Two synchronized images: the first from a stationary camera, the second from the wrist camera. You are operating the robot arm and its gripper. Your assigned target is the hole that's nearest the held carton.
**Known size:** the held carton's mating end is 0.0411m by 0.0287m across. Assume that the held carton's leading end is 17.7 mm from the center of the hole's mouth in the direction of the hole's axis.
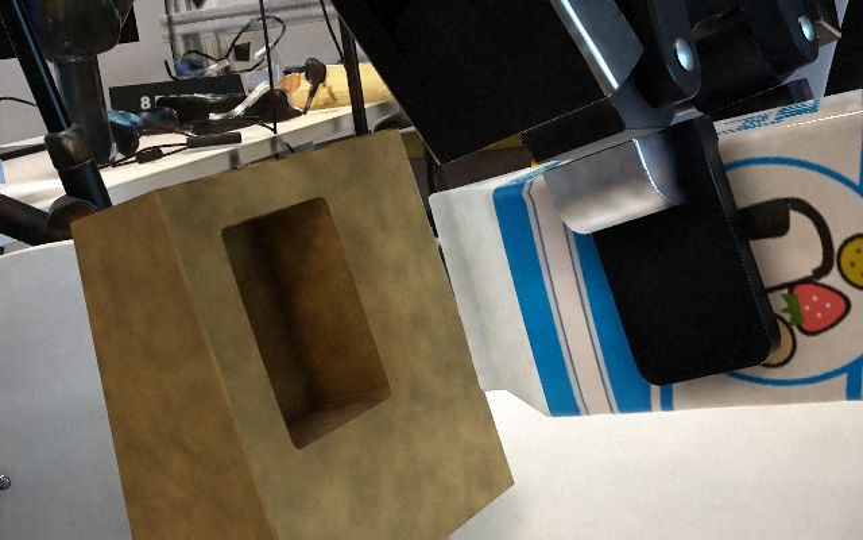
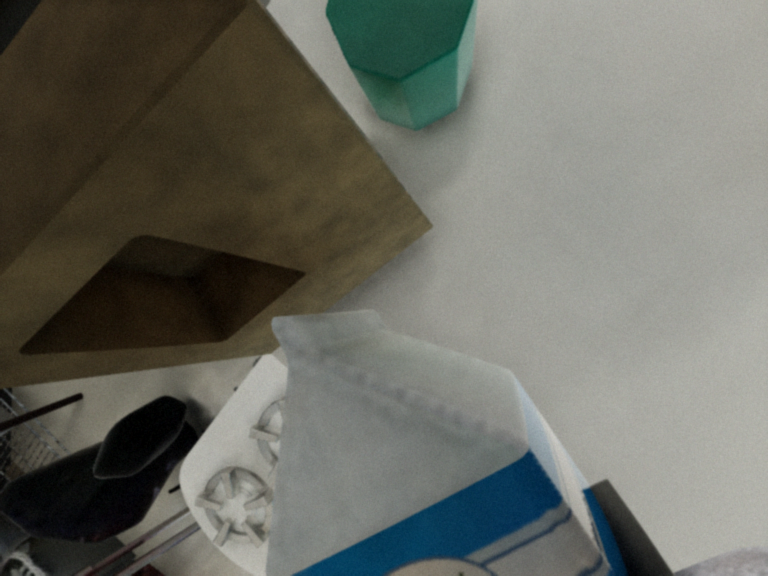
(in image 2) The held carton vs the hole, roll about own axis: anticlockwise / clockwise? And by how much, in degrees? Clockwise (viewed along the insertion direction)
1 degree anticlockwise
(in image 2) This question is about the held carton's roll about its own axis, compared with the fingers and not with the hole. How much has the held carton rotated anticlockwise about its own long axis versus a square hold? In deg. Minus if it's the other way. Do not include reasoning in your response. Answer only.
1
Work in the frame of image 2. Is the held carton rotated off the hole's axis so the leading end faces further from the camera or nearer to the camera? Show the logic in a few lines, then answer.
If it were straight, the held carton would be seen about 74° from end-on
It's seen about 78° from end-on
Its back end leans 78 - 74 = 4° further from the camera, so its leading end points nearer to the camera
Answer: Nearer
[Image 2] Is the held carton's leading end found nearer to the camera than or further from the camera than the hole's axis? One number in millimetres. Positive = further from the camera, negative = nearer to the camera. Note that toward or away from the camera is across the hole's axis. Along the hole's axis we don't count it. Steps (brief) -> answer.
Image 2: leading end at x=335, y=312, hole at x=195, y=305
Image 1: leading end at x=454, y=294, hole at x=310, y=317
Let g be the gap along the axis, d the offset away from image 2's camera, and s the offset to the right in image 2
s ≈ 22.1 mm
In image 2 it looks 11.0 mm out along the axis: 0.89 g + 0.45 d - 0.07 s = 11.0
In image 1 it looks 2.5 mm across the axis (down is positive): 0.91 d + 0.42 s = 2.5
Solving: g = 17.9 mm, d = -7.5 mm
Answer: -7.5
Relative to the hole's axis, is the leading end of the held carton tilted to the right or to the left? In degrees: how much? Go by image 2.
0 degrees
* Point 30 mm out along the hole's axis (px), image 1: x=430, y=287
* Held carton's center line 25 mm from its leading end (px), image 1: x=560, y=278
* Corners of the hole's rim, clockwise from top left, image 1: x=217, y=228, x=325, y=194, x=393, y=396, x=294, y=453
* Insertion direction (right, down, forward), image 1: [-0.77, 0.20, 0.61]
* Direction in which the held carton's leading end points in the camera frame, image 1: [-0.77, 0.13, 0.63]
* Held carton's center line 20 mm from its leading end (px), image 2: x=392, y=407
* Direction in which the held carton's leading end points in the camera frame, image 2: [-0.53, -0.83, 0.19]
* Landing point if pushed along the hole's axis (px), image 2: x=291, y=240
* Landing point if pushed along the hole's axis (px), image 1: x=388, y=310
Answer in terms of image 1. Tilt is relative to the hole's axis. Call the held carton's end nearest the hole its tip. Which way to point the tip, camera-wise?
Toward the camera.
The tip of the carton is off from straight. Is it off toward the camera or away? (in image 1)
away
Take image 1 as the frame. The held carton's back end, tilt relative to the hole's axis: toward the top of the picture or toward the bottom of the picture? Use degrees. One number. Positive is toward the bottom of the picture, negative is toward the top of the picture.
4
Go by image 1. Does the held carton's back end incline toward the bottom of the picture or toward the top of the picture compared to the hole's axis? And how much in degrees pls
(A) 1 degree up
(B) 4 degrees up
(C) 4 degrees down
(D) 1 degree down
C
